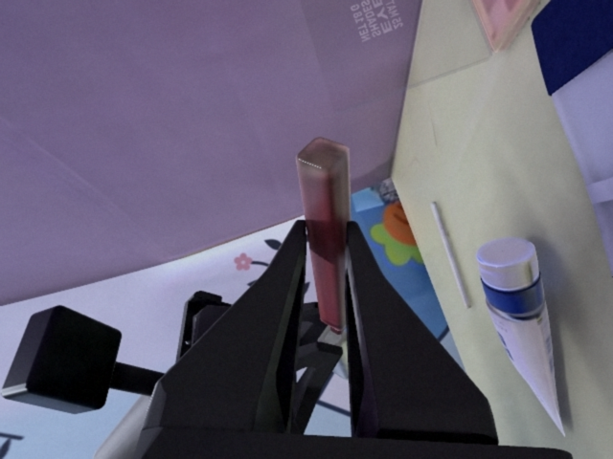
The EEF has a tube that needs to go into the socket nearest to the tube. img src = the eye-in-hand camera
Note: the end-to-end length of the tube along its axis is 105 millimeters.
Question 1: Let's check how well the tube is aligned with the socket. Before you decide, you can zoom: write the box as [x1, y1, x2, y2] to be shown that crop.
[270, 260, 370, 360]
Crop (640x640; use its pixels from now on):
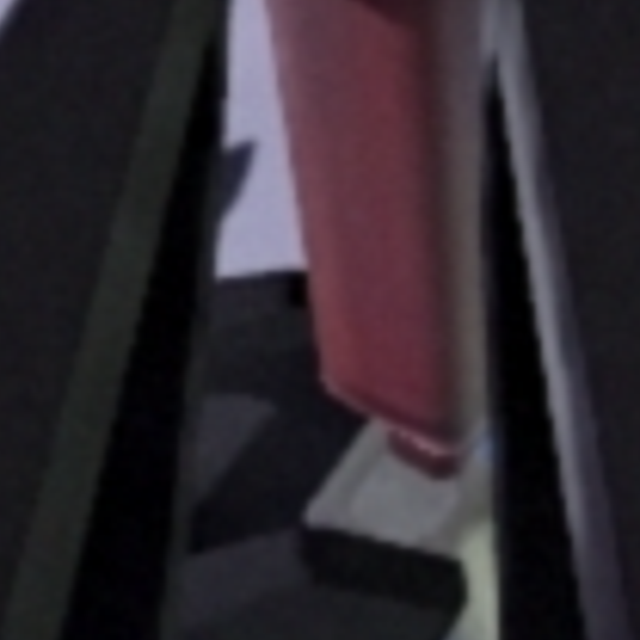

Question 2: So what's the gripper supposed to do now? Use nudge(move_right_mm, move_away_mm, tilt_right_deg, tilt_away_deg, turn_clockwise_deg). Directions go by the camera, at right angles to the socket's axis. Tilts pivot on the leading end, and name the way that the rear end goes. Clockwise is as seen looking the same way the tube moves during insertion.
nudge(-3.9, -2.9, -7, 0, 0)
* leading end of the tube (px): x=436, y=435
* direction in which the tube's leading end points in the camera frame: [0.10, 0.65, 0.75]
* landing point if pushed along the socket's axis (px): x=439, y=444
